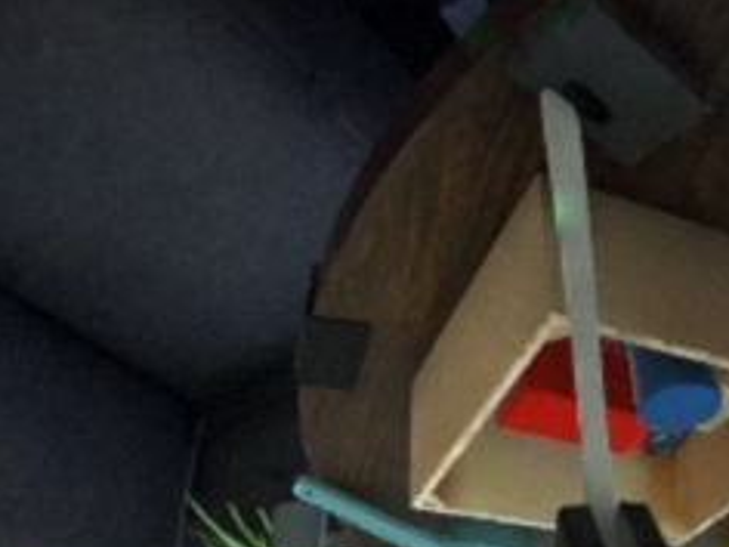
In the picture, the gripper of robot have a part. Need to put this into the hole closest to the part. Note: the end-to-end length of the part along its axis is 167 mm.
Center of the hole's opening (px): (586,103)
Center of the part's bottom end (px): (558,100)
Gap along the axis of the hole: 1.4 mm
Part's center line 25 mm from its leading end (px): (565,161)
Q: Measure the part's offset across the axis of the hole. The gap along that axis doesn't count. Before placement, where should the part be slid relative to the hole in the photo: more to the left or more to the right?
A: It should be slid more to the right.
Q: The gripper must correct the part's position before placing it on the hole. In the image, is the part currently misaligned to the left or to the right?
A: To the left
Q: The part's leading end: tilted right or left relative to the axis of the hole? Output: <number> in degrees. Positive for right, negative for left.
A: 1
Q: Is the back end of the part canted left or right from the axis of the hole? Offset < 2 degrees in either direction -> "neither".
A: neither
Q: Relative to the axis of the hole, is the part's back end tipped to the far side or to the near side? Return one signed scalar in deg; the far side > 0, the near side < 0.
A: 4
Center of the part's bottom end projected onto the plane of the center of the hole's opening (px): (558,97)
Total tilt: 4 degrees
